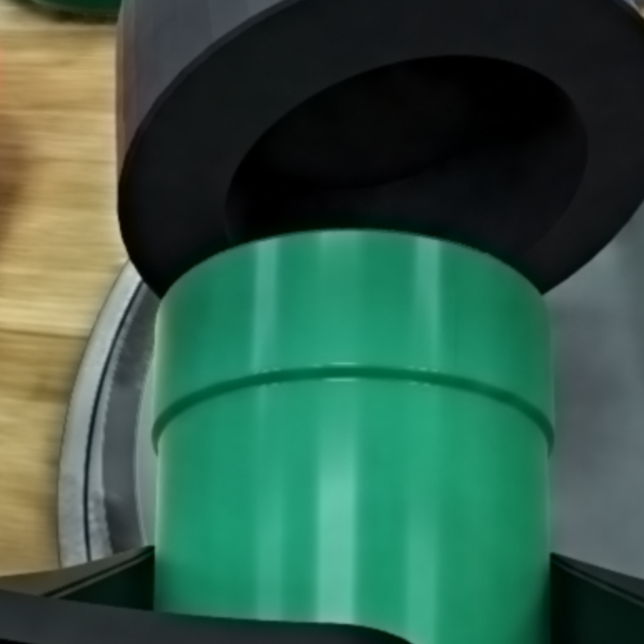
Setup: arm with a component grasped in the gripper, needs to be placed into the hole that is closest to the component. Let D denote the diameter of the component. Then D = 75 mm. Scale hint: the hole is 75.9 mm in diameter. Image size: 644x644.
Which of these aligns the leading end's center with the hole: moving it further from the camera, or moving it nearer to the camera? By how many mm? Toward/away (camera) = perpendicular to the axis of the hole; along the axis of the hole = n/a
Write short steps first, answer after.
Leading end at (353, 343), hole at (412, 200)
Gap along the axis ≈ 24.6 mm
Pushed straight in, it lands at (329, 245)
Its miss has a component of 21.7 px further from the camera
Scale that way ≈ 2.99 px/mm
Offset = 21.7 / 2.99 = 7.3 mm
Final answer: 7.3 mm nearer
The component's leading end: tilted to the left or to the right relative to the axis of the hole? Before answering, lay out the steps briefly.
Leading end at (353, 343)
50 mm back along its center line: (351, 594)
If it were straight, that would be at (415, 585)
The difference has a component of 63.5 px to the left
At about 6.16 px/mm, that's 63.5 / 6.16 = 10.3 mm
Its rear end leans asin(10.3 / 50) = 12° that way, so its leading end points to the right
Final answer: Right
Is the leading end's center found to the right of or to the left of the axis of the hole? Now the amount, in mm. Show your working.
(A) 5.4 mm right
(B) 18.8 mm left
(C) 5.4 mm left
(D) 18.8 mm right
Leading end at (353, 343), hole at (412, 200)
Gap along the axis ≈ 24.6 mm
Pushed straight in, it lands at (329, 245)
Its miss has a component of 91.9 px to the left
Scale that way ≈ 4.9 px/mm
Offset = 91.9 / 4.9 = 18.8 mm
Final answer: B
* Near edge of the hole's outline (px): (382, 65)
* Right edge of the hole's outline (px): (588, 146)
